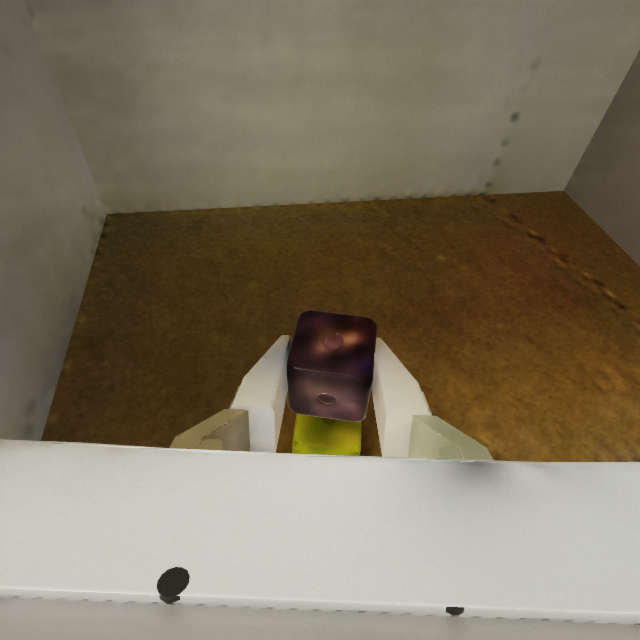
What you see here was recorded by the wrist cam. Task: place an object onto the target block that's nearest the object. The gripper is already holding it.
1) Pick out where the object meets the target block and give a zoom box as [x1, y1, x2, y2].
[240, 340, 420, 520]
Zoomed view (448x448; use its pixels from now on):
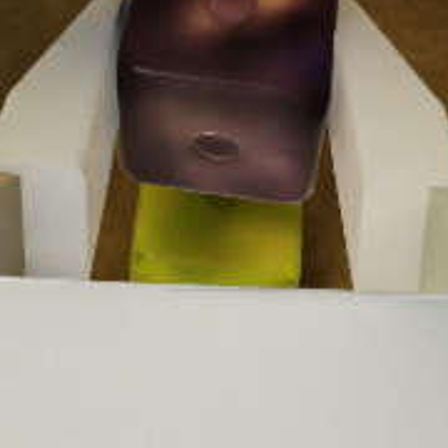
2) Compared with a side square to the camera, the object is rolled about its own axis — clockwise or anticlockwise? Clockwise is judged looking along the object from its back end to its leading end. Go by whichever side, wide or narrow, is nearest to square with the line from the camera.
clockwise
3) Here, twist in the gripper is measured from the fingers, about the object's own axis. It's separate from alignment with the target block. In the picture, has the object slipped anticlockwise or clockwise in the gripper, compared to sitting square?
clockwise
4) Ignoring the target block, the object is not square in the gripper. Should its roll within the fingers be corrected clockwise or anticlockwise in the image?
Anticlockwise
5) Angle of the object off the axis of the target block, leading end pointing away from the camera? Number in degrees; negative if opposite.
0
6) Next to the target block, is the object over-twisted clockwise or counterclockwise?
clockwise
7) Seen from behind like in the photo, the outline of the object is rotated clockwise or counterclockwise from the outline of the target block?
clockwise
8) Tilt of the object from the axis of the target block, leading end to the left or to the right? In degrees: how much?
right, 1°
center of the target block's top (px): (220, 190)
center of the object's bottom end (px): (225, 118)
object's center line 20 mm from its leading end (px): (229, 57)
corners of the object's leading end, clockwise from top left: (154, 37), (321, 59), (307, 211), (120, 184)
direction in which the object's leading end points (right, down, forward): [-0.01, 0.67, 0.74]
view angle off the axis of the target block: 29°
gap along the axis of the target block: 28 mm
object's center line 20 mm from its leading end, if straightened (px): (231, 58)
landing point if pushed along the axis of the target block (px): (219, 189)
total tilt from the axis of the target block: 1°
